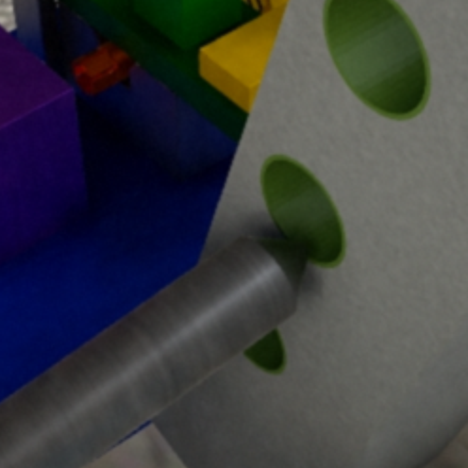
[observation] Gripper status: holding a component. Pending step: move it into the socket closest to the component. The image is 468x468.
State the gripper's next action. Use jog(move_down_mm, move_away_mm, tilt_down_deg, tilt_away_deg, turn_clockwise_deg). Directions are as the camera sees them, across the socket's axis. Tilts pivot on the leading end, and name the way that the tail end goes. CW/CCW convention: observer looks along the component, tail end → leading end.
jog(-4.0, -4.1, -3, -5, 0)
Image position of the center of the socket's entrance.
[302, 211]
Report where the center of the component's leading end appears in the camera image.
[303, 248]
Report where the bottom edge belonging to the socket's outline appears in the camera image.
[333, 261]
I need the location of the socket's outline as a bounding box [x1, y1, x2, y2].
[263, 159, 342, 263]
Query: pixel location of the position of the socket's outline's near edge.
[326, 196]
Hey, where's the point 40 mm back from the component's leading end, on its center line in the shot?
[49, 429]
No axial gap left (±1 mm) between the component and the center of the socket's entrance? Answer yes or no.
yes
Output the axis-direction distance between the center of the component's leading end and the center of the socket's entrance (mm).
0.4 mm
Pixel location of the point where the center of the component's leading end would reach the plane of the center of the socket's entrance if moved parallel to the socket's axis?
[306, 247]
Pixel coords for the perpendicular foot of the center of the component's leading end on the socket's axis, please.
[299, 213]
